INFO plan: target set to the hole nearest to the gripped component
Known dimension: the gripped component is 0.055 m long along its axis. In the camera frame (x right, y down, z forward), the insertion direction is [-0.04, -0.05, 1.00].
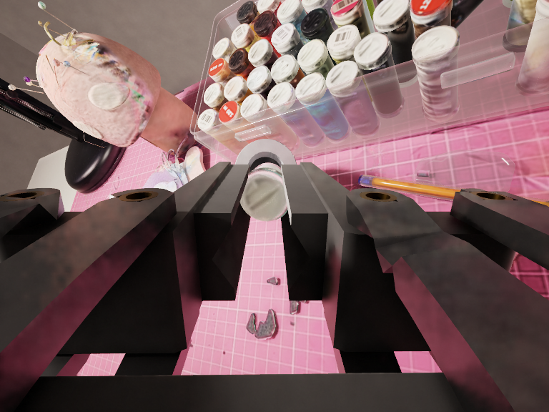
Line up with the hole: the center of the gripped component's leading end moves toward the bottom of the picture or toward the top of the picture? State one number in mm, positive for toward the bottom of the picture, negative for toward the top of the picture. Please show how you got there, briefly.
Leading end at (268, 180), hole at (266, 170)
Gap along the axis ≈ 3.2 mm
Pushed straight in, it lands at (268, 180)
Its miss has a component of 10.0 px toward the bottom of the picture
Scale that way ≈ 1.77 px/mm
Offset = 10.0 / 1.77 = 5.6 mm
Final answer: -5.6

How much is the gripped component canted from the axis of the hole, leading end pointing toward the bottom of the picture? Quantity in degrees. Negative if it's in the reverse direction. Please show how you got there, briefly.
Leading end at (268, 180)
50 mm back along its center line: (264, 189)
If it were straight, that would be at (271, 175)
The difference has a component of 14.7 px toward the bottom of the picture
At about 2.66 px/mm, that's 14.7 / 2.66 = 5.5 mm
Its back end leans asin(5.5 / 50) = 6° that way, so its leading end points toward the top of the picture
Final answer: -6

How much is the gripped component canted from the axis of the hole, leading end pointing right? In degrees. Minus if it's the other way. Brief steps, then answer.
Leading end at (268, 180)
50 mm back along its center line: (264, 189)
If it were straight, that would be at (271, 175)
The difference has a component of 6.8 px left
At about 2.65 px/mm, that's 6.8 / 2.65 = 2.6 mm
Its back end leans asin(2.6 / 50) = 3° that way, so its leading end points right
Final answer: 3
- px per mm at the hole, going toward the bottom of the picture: 1.8
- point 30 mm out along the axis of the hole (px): (266, 165)
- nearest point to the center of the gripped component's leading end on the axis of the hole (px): (266, 170)
